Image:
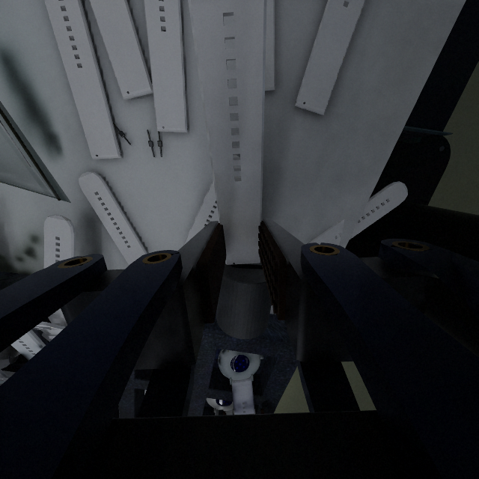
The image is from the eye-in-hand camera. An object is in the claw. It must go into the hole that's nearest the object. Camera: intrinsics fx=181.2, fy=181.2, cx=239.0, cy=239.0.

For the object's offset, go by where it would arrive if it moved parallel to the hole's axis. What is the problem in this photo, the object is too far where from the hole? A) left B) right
A
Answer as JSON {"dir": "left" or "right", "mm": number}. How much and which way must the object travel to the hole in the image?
{"dir": "right", "mm": 3.6}
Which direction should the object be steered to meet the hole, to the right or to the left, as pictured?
It should be steered to the right.
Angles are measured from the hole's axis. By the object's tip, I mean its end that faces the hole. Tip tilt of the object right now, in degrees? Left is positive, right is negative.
-5.9°
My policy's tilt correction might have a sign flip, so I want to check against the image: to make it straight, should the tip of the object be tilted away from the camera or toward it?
The tip should be tilted toward the camera.
